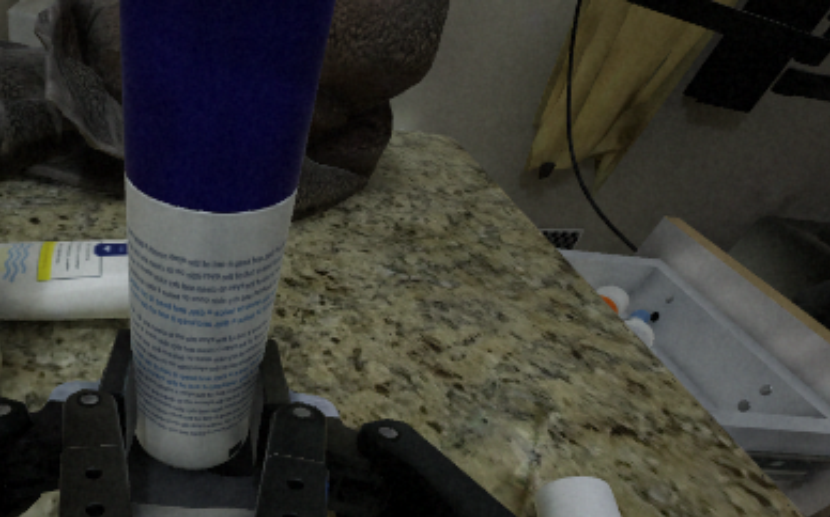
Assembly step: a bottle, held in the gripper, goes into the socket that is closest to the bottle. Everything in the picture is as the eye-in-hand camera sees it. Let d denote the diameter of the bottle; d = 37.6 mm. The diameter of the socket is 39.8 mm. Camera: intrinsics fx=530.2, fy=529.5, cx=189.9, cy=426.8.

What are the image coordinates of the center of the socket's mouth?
(229, 430)
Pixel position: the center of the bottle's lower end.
(190, 429)
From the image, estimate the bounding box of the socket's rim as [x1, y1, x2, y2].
[171, 389, 287, 477]
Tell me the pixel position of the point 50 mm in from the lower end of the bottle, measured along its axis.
(201, 302)
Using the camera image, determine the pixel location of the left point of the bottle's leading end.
(138, 420)
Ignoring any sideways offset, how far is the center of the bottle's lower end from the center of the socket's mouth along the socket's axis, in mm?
0.9 mm
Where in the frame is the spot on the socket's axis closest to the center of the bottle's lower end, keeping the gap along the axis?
(230, 428)
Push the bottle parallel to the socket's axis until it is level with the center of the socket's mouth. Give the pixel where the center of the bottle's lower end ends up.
(190, 431)
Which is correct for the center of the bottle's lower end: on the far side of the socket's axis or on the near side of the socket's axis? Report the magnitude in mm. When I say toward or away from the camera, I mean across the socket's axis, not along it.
Near side, 4.3 mm
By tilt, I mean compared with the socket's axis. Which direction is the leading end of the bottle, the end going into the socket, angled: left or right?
right
